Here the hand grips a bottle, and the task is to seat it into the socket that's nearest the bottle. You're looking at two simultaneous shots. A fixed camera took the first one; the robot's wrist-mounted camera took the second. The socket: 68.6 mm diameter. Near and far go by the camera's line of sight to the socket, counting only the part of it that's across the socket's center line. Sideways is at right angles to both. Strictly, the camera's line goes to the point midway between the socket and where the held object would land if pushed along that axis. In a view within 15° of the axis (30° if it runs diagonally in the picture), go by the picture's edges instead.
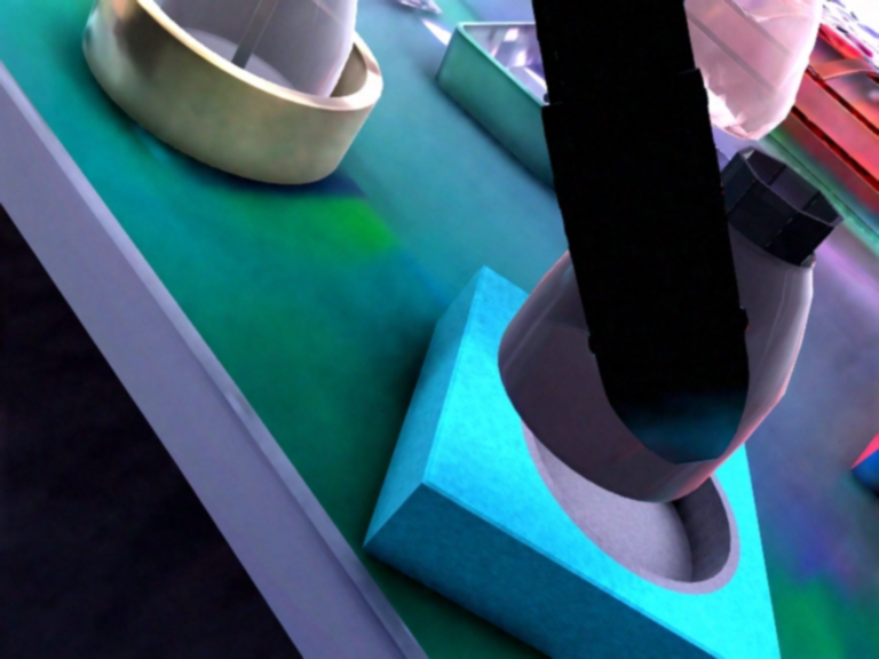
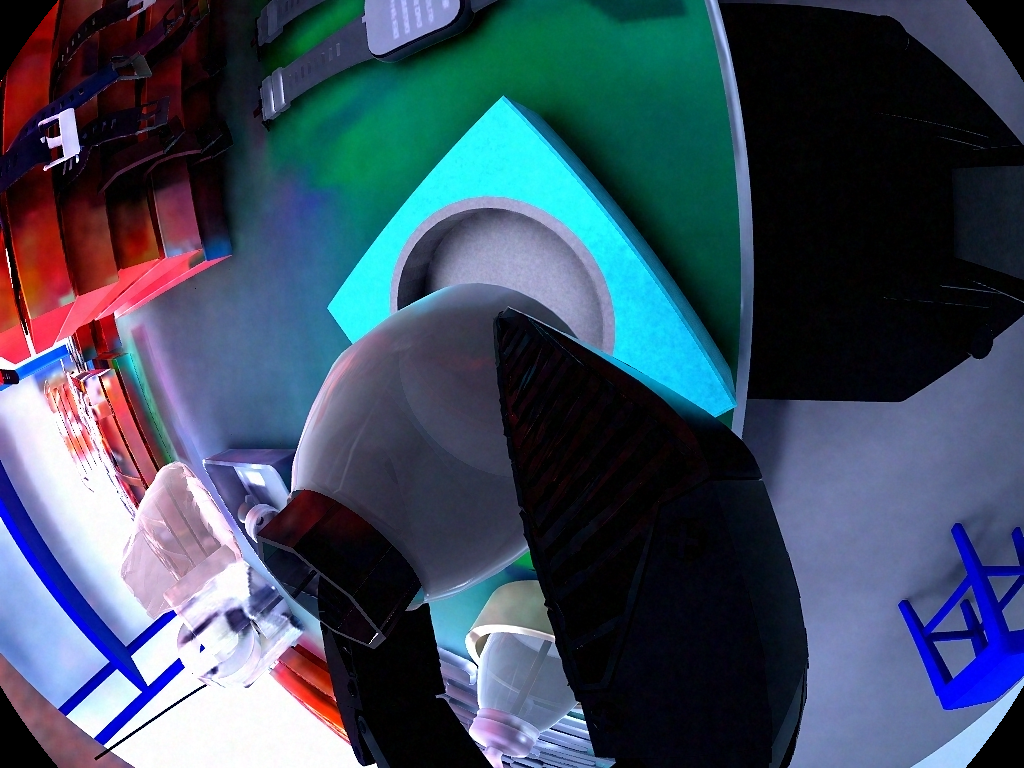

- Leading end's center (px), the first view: (598, 406)
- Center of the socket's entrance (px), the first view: (632, 469)
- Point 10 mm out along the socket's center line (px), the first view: (656, 448)
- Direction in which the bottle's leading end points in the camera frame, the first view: [-0.46, 0.69, 0.55]
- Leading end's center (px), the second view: (491, 389)
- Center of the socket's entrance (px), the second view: (488, 324)
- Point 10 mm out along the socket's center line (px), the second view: (472, 334)
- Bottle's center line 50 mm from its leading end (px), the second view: (400, 496)
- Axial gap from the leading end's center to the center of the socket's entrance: 4.8 mm
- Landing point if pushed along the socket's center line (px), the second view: (498, 383)
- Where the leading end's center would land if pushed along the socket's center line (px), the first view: (587, 417)
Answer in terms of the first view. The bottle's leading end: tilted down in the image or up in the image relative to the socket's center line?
Down
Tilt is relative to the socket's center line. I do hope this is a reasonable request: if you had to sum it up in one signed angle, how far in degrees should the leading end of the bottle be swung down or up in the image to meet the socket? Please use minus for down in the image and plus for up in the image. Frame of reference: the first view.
+3°
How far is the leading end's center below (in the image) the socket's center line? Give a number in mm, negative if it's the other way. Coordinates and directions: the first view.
-18.8
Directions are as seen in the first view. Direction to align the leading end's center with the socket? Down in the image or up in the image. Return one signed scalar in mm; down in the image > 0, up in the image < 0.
18.8
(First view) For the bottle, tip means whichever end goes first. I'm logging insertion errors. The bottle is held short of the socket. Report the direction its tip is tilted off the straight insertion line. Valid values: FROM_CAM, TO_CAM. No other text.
FROM_CAM
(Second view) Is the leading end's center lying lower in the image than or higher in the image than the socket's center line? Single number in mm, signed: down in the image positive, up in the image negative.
15.9
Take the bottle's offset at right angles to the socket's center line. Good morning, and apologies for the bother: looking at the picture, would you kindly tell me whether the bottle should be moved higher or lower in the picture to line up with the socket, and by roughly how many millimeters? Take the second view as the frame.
Higher, by 15.9 mm
